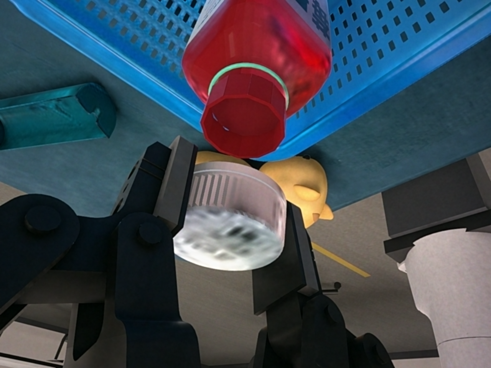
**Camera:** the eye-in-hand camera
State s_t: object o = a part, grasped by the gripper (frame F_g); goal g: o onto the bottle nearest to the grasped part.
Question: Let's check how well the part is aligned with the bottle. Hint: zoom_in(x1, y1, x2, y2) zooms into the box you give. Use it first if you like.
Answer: zoom_in(100, 50, 330, 280)
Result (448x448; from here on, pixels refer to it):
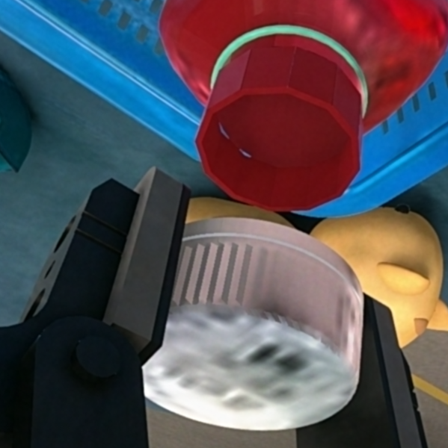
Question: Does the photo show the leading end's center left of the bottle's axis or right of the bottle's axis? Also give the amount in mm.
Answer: 0.3 mm left
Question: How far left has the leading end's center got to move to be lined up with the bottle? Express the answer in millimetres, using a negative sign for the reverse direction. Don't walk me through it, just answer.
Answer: -0.3
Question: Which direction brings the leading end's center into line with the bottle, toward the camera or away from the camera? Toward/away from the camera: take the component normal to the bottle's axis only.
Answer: Toward
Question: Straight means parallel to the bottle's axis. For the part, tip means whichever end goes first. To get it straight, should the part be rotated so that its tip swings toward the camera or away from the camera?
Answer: Toward the camera
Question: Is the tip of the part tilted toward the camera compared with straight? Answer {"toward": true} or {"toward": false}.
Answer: {"toward": false}
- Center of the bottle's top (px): (277, 155)
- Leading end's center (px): (249, 296)
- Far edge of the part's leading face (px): (238, 352)
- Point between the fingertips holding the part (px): (247, 291)
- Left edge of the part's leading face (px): (136, 276)
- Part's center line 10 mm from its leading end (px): (240, 344)
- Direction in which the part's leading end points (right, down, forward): [0.11, -0.77, 0.63]
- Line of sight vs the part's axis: 54°
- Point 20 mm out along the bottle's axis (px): (263, 228)
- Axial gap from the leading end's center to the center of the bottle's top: 33.1 mm
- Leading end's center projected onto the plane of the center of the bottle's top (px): (273, 166)
